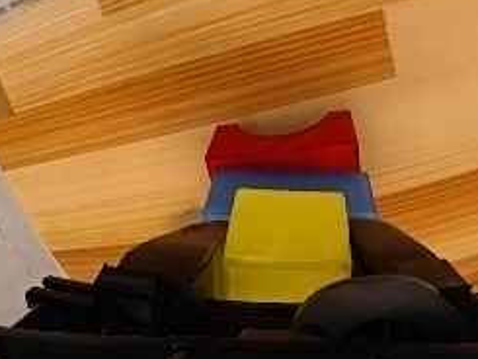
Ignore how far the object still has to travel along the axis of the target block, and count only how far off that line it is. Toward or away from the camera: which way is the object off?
Toward the camera
